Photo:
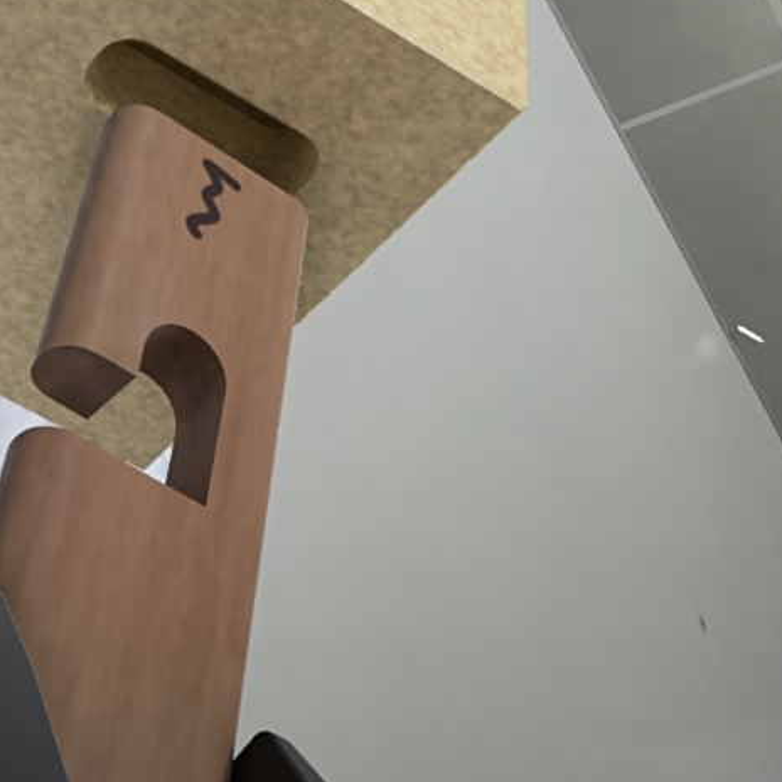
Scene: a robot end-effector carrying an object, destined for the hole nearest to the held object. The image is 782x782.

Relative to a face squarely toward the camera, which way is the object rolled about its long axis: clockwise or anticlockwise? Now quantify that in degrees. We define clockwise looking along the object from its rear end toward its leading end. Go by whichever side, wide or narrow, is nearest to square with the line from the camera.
Clockwise, 27°

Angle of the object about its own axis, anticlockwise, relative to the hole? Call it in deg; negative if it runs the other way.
-3

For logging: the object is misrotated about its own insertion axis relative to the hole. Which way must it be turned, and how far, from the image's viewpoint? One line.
counterclockwise 3 degrees

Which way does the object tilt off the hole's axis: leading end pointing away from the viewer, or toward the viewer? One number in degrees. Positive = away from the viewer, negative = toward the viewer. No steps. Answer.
-1

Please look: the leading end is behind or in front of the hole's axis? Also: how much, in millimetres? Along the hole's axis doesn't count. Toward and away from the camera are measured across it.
Behind, 3.0 mm

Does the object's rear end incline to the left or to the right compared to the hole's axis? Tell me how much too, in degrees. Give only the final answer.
0°

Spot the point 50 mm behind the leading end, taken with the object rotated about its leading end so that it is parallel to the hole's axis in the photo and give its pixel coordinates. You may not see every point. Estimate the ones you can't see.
(138, 499)

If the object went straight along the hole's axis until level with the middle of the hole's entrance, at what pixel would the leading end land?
(212, 142)

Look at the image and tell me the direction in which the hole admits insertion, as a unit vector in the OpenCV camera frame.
[0.17, -0.63, 0.76]

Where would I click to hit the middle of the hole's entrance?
(202, 121)

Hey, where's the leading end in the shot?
(205, 177)

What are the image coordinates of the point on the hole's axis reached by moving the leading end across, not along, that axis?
(194, 156)

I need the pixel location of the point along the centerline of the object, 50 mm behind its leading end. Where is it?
(135, 505)

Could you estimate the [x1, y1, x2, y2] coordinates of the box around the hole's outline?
[84, 38, 318, 199]

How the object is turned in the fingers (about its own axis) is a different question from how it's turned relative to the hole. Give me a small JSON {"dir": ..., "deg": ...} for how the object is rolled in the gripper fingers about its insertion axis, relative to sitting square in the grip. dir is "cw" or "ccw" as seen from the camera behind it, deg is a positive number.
{"dir": "cw", "deg": 2}

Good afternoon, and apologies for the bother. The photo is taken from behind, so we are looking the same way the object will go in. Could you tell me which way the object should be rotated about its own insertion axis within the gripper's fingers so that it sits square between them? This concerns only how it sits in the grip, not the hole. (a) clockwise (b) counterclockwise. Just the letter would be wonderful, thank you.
b
